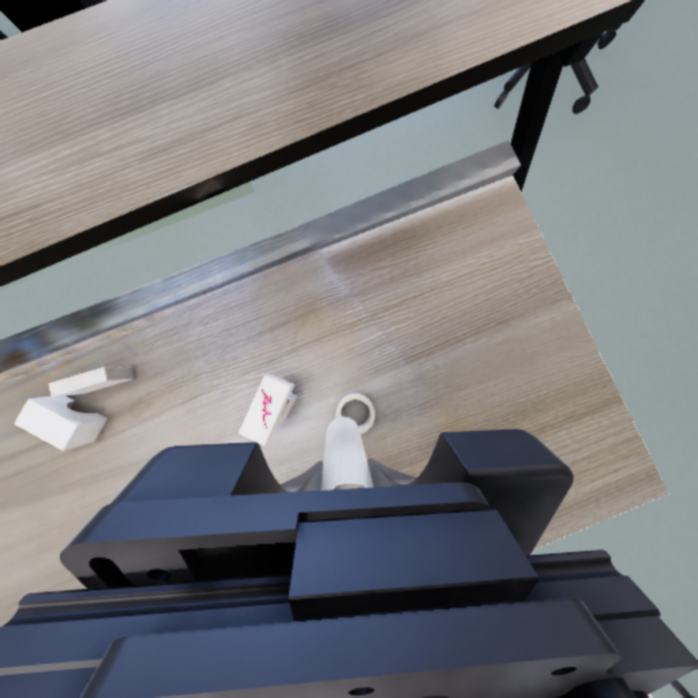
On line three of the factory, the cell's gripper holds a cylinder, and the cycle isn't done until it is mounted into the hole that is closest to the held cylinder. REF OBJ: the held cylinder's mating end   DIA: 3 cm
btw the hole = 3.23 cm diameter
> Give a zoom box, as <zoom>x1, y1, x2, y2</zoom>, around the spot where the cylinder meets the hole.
<zoom>280, 370, 420, 510</zoom>
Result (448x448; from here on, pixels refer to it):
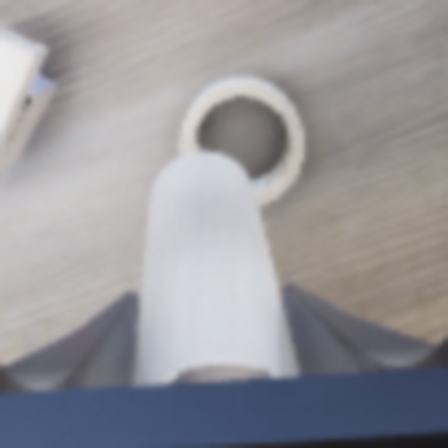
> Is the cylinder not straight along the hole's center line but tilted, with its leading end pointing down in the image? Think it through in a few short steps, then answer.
Leading end at [203, 202]
50 mm back along its center line: [209, 303]
If it were straight, that would be at [192, 273]
The difference has a component of 30.7 px down in the image
At about 4.82 px/mm, that's 30.7 / 4.82 = 6.4 mm
Its tail end leans asin(6.4 / 50) = 7° that way, so its leading end points up in the image
Final answer: no
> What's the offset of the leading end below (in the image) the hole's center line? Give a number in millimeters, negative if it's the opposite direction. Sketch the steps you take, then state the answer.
Leading end at [203, 202], hole at [242, 145]
Gap along the axis ≈ 37.2 mm
Pushed straight in, it lands at [208, 169]
Its miss has a component of 24.4 px down in the image
Scale that way ≈ 3.02 px/mm
Offset = 24.4 / 3.02 = 8.1 mm
Final answer: 8.1
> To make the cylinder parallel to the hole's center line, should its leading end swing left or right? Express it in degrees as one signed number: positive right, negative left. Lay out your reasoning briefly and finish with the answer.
Leading end at [203, 202]
50 mm back along its center line: [209, 303]
If it were straight, that would be at [192, 273]
The difference has a component of 17.0 px right
At about 4.66 px/mm, that's 17.0 / 4.66 = 3.6 mm
Its tail end leans asin(3.6 / 50) = 4° that way, so its leading end points left
Final answer: 4
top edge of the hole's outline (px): [242, 94]
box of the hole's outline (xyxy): [193, 95, 291, 195]
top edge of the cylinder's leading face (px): [203, 151]
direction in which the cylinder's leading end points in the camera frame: [-0.05, -0.05, 1.00]
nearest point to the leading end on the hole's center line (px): [243, 174]
